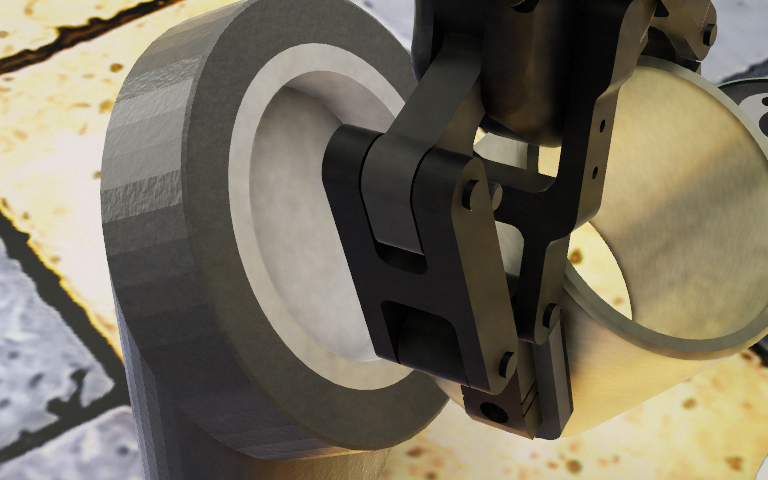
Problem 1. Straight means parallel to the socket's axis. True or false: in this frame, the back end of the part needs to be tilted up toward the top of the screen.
False
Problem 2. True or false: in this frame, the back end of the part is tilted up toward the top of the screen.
True
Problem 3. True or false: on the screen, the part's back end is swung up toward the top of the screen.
True
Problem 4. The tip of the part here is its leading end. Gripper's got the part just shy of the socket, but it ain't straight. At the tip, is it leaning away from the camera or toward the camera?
Away
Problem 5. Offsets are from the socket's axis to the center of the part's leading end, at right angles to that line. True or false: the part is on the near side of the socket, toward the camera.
False
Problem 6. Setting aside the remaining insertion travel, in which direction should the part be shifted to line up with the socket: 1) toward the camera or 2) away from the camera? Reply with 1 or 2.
1
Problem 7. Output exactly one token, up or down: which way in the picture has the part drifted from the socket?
down
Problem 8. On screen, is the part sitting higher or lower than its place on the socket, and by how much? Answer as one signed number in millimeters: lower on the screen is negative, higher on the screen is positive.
-27.7 mm
